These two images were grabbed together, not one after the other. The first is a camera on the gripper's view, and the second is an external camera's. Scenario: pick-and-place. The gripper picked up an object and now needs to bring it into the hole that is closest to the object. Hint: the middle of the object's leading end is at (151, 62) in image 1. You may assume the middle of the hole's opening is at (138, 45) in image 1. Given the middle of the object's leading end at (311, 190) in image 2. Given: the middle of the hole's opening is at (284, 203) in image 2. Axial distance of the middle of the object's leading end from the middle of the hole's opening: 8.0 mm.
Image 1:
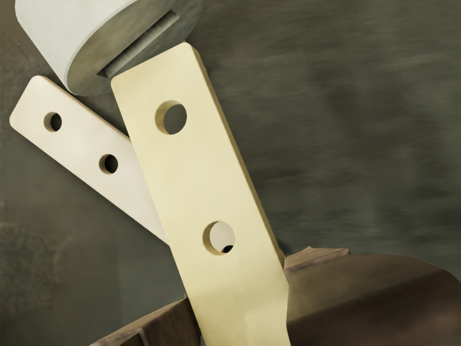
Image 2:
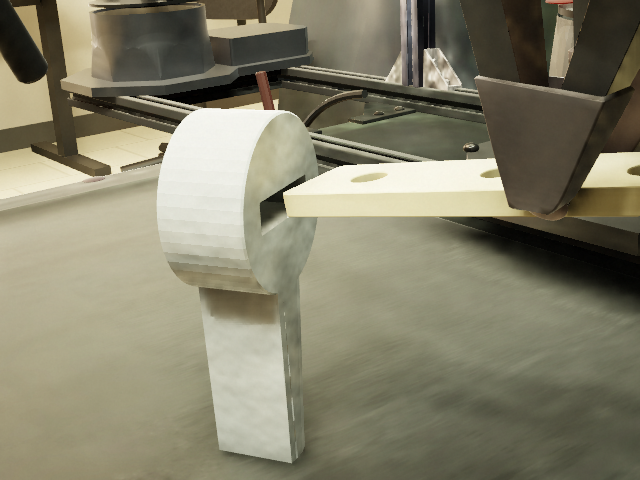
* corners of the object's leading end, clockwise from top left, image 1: (108, 79), (185, 38), (193, 45), (119, 84)
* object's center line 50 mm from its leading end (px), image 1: (211, 219)
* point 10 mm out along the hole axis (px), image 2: (318, 206)
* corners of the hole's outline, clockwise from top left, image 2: (259, 203), (305, 174), (306, 204), (261, 236)
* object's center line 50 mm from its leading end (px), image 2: (477, 186)
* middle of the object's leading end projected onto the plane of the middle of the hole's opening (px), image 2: (284, 189)
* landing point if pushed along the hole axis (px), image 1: (135, 41)

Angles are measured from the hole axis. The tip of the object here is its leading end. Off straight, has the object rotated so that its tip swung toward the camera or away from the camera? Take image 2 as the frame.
Away from the camera

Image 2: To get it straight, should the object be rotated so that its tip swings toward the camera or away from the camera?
Toward the camera

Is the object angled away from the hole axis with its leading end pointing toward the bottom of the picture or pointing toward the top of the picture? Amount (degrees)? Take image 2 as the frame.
down, 4 deg

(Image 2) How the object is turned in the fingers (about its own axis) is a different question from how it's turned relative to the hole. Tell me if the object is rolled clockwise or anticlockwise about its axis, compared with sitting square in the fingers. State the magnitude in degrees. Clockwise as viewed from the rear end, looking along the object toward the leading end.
anticlockwise, 3 deg

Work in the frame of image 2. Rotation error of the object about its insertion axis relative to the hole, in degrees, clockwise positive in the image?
-2

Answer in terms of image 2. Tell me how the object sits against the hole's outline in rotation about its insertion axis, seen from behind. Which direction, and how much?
Counterclockwise, 2 degrees
